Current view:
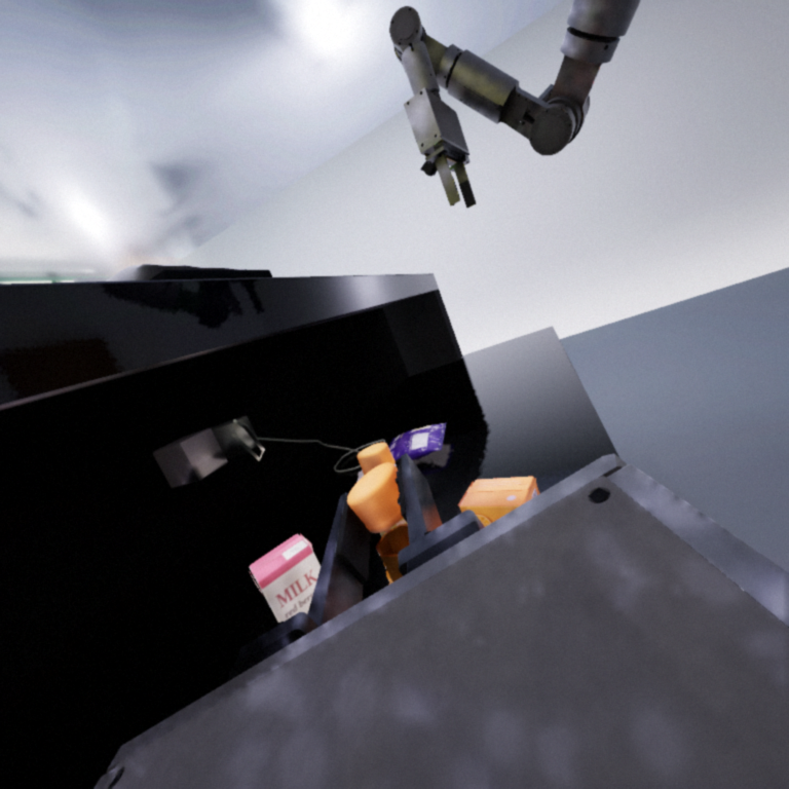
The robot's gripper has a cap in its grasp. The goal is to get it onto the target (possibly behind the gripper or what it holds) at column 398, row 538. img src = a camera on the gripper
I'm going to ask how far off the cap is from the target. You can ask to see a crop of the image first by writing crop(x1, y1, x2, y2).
crop(330, 450, 470, 590)
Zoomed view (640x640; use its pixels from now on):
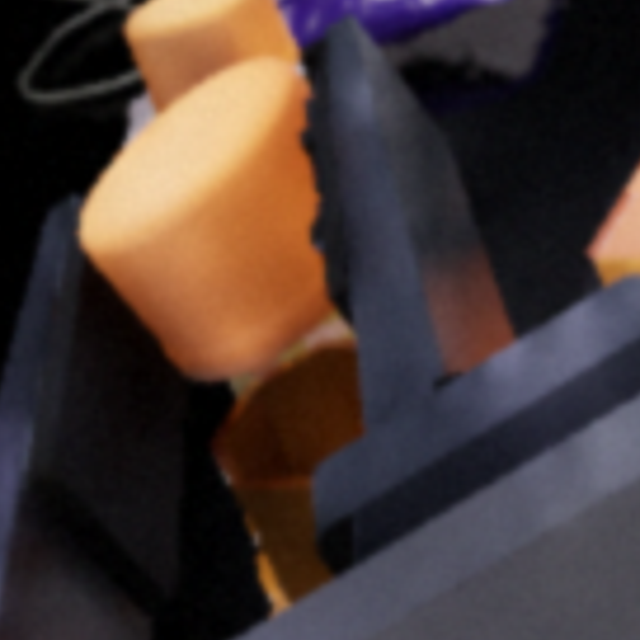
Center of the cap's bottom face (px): (284,270)
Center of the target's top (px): (316,407)
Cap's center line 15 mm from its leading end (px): (203,172)
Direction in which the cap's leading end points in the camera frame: [0.60, 0.78, 0.19]
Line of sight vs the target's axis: 59°
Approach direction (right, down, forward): [0.37, 0.91, 0.18]
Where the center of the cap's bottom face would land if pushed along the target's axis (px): (327,370)

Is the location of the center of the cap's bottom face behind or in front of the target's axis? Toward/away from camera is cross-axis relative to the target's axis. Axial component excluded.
Behind

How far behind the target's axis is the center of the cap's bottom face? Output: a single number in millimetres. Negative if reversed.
5.9

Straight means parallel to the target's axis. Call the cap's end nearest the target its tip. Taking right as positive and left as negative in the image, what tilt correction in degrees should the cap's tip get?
-15°

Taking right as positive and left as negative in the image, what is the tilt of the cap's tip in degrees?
15°
